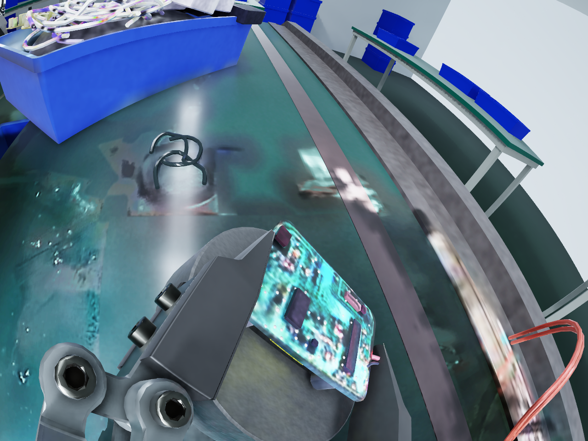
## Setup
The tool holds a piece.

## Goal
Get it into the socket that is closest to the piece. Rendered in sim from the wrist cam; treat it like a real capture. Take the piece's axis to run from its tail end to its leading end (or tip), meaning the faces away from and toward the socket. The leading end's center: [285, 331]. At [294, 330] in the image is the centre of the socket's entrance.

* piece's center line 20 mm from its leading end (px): [326, 319]
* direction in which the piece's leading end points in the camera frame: [-0.71, 0.45, 0.54]
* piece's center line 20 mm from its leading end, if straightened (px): [327, 314]
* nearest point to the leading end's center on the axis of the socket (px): [303, 326]
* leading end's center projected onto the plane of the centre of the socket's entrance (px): [276, 335]
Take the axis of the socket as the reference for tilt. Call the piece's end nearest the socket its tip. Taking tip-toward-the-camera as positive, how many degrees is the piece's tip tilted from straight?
-5 degrees
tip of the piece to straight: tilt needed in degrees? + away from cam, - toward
-5°
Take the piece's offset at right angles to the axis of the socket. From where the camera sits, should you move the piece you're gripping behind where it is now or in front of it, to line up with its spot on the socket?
Behind
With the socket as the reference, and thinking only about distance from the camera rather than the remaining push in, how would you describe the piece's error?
Closer to the camera than the target
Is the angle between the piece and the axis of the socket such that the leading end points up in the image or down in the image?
up
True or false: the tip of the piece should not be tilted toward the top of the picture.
True
